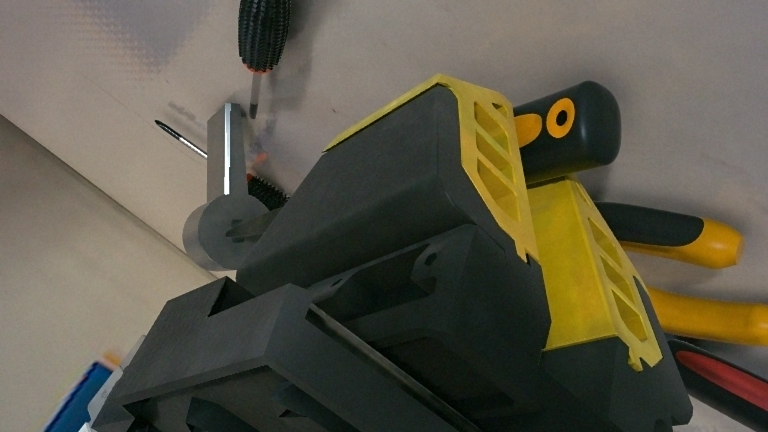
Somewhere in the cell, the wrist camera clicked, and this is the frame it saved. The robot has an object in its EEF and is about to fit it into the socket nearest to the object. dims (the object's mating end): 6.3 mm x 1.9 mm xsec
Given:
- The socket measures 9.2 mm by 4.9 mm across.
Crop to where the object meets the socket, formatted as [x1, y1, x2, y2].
[190, 180, 290, 280]
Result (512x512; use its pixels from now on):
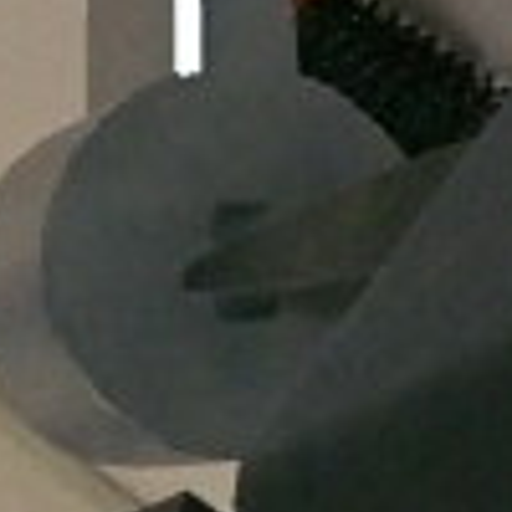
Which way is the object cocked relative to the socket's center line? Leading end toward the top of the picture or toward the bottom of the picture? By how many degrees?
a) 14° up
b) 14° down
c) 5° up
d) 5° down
d
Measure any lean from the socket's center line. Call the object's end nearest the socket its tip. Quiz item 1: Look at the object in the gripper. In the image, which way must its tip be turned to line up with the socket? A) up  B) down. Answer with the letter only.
A
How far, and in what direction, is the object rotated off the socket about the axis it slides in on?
13 degrees clockwise
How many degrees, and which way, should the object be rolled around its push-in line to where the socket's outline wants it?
13° counterclockwise.
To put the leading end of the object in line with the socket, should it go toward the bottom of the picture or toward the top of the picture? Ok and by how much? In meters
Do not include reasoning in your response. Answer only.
Up, 0.0016 m
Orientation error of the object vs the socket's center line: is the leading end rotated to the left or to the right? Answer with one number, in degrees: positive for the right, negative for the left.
-15
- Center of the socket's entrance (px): (244, 261)
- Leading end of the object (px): (188, 280)
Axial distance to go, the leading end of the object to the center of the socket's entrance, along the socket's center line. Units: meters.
Hard to tell from nearly end-on: probably 0.0000 to 0.0080 m. A side view would help.
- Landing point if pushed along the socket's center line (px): (187, 280)
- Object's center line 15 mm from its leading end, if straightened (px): (235, 267)
